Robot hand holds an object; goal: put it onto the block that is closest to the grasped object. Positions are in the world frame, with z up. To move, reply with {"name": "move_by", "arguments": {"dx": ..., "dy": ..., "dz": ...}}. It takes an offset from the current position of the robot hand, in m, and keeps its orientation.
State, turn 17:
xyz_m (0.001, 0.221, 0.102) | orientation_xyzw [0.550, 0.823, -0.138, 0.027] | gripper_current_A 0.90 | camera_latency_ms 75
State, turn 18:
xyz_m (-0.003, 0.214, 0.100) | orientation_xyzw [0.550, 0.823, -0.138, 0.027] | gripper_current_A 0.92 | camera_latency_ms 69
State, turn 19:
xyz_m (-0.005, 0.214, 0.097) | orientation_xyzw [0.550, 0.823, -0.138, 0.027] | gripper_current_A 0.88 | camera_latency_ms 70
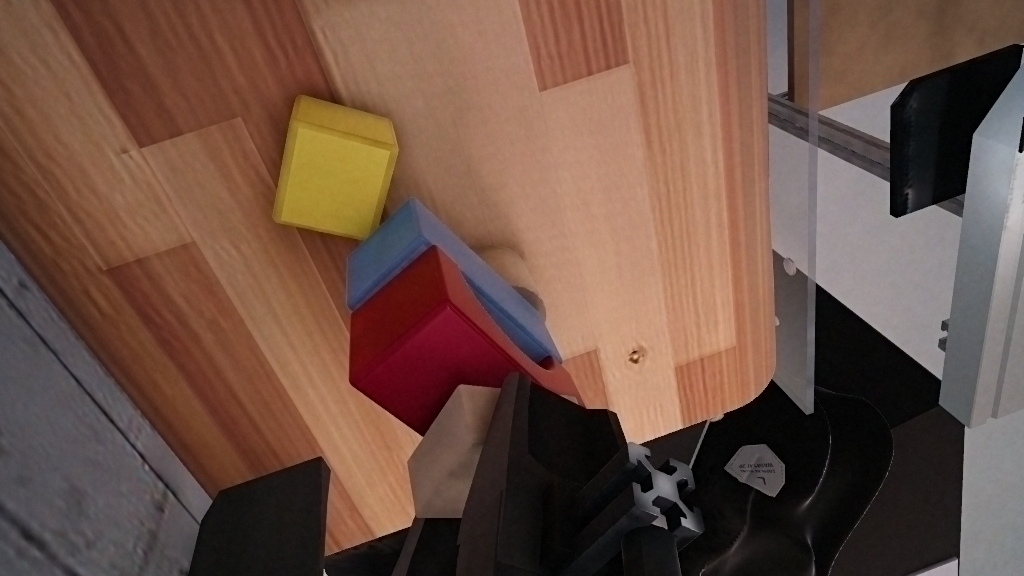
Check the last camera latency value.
70 ms
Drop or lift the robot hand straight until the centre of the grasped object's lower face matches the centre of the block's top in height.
{"name": "move_by", "arguments": {"dx": 0.000, "dy": 0.000, "dz": -0.006}}
